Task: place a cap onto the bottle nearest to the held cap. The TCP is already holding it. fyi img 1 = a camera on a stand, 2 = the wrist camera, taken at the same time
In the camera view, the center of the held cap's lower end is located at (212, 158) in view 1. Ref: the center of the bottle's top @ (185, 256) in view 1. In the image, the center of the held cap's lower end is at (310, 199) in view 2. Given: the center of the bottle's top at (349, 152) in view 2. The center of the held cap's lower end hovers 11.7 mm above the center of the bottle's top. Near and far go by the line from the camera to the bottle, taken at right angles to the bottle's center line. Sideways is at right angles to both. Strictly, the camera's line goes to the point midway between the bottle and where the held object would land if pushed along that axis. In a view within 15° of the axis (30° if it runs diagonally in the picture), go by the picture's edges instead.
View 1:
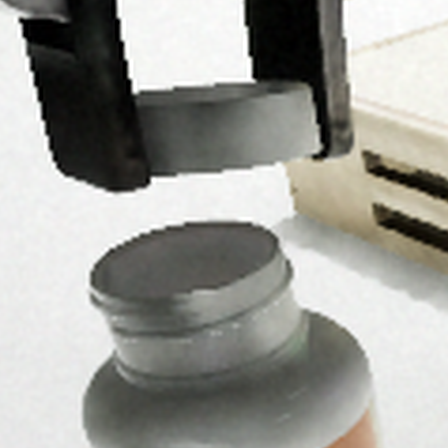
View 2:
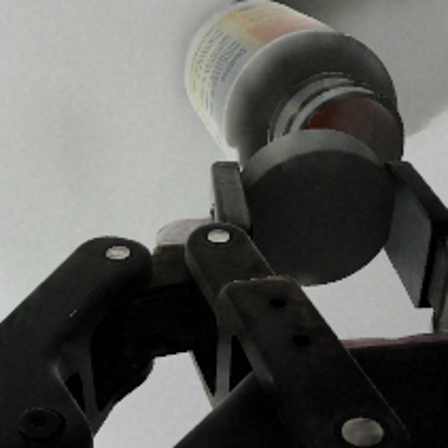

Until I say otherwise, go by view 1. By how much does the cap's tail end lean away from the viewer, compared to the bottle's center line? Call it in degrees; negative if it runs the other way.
10
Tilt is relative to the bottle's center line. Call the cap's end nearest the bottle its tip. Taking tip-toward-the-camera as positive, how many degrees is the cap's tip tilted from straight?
10 degrees
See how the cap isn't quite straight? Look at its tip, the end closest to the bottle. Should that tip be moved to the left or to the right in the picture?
Right
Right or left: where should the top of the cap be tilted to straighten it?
left
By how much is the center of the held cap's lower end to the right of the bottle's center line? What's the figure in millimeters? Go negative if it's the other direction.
10
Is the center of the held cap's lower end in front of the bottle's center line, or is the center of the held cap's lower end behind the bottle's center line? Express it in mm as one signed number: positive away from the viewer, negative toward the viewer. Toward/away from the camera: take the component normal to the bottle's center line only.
14
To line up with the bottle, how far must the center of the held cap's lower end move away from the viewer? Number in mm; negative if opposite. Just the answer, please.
-14
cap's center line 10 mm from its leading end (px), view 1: (199, 99)
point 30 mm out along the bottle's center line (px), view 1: (127, 82)
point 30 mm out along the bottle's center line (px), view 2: (398, 196)
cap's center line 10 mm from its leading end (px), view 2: (317, 220)
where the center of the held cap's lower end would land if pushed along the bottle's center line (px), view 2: (295, 182)
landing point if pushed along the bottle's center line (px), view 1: (230, 219)
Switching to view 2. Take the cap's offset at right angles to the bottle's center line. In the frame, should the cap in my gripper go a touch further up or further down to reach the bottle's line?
up
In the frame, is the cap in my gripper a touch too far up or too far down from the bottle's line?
down
